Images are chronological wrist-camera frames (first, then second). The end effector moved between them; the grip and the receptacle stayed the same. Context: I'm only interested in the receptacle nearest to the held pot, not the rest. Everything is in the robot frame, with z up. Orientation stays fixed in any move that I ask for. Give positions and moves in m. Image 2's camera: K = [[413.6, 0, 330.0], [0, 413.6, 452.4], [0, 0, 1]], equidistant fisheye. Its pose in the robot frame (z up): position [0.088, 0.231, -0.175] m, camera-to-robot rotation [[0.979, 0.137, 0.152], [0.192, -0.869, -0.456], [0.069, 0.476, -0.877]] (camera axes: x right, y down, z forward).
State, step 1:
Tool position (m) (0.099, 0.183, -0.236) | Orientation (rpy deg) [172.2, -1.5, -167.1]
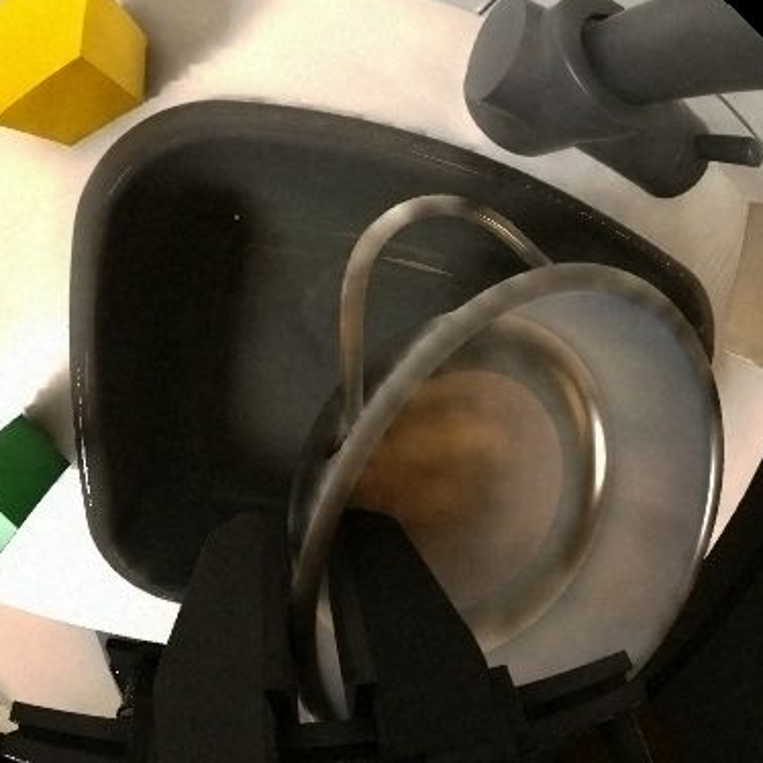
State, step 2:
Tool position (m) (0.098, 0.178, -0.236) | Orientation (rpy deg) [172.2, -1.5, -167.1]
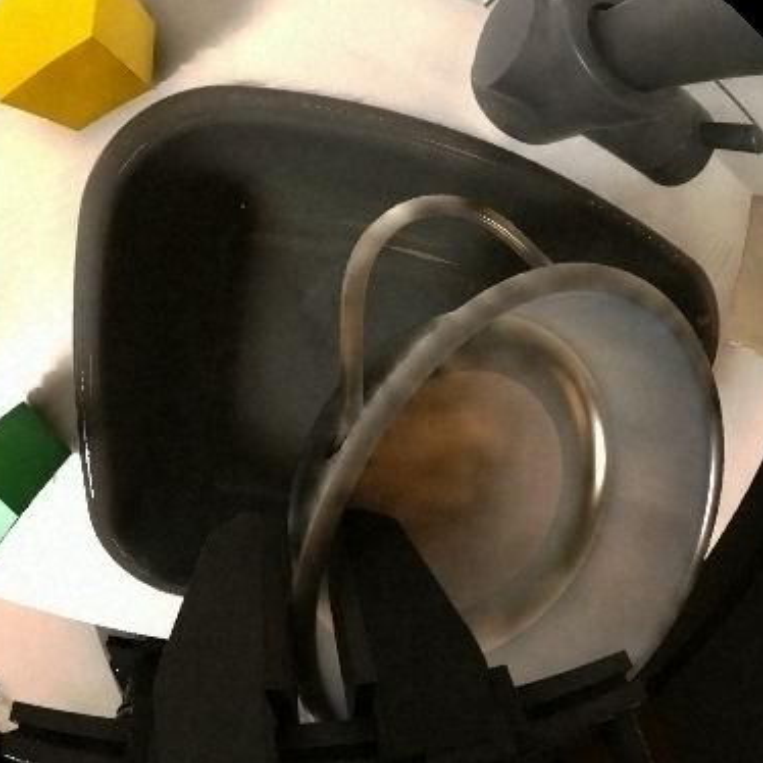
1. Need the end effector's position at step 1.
(0.099, 0.183, -0.236)
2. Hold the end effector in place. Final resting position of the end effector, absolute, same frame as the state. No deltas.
(0.098, 0.178, -0.236)
